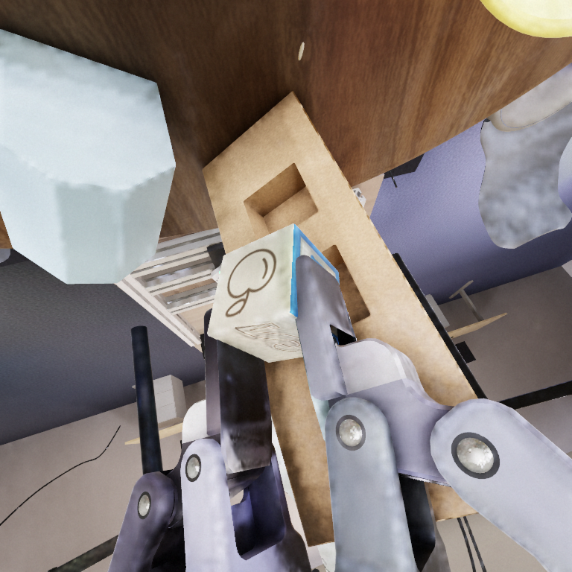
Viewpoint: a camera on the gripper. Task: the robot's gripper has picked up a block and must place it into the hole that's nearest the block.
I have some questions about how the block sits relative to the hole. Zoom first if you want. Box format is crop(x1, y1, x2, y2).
crop(190, 220, 450, 480)
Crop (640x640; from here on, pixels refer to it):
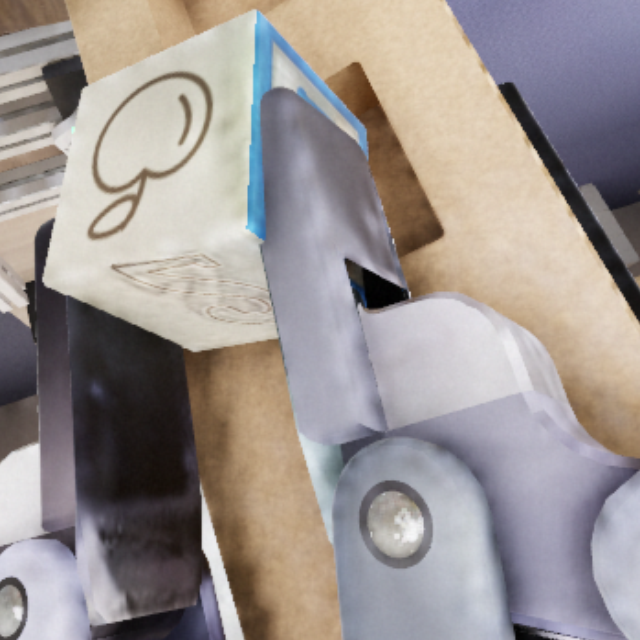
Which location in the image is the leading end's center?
(281, 240)
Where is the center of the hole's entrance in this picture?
(310, 190)
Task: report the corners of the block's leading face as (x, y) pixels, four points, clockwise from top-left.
(207, 179), (368, 127), (380, 322), (193, 353)
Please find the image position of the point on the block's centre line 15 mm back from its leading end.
(220, 197)
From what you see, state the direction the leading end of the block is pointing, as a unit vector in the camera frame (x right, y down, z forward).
[0.57, 0.46, 0.68]
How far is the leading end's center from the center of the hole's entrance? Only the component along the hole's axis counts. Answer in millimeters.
6 mm
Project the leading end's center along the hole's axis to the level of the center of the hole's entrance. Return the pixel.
(297, 246)
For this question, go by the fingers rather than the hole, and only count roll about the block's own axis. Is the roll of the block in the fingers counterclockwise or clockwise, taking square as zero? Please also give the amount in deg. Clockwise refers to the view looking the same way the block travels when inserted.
10° clockwise
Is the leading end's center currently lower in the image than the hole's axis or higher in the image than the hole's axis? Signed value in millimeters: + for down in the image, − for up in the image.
+9
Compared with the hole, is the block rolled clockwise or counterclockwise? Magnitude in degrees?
15° clockwise
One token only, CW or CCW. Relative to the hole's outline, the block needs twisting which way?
CCW
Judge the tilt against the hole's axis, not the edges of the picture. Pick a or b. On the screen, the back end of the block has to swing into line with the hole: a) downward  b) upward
a
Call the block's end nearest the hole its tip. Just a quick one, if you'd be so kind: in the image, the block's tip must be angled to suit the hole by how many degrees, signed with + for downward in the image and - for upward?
-10°
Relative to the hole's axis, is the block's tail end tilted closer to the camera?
no
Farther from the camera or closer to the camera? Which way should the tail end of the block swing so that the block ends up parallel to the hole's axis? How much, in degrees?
12° closer
